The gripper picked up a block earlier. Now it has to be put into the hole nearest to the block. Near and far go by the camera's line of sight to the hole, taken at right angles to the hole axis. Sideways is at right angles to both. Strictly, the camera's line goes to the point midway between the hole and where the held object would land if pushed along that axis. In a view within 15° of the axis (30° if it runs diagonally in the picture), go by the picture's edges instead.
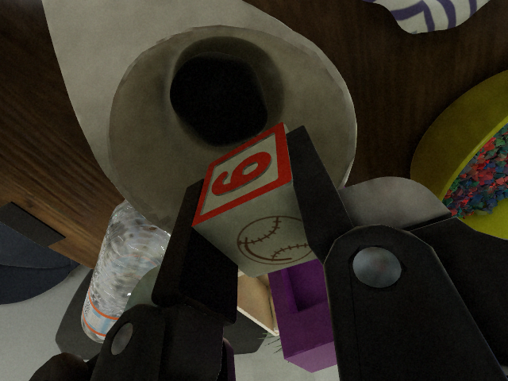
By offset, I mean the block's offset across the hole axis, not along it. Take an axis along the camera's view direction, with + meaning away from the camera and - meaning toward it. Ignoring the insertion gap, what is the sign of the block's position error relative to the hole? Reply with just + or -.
-
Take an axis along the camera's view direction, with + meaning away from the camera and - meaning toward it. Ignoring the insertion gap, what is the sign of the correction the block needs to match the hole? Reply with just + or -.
+
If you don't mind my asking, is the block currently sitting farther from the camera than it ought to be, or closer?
closer
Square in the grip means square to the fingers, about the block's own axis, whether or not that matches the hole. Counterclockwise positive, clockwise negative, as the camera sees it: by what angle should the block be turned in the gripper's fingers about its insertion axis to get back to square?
2°
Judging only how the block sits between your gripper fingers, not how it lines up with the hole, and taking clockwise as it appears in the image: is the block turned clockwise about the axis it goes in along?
Yes
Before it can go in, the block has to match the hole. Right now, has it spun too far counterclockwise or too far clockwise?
clockwise
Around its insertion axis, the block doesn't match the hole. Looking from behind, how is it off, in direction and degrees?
Clockwise by 10°
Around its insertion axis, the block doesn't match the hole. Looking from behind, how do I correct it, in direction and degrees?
Counter-clockwise by 10°
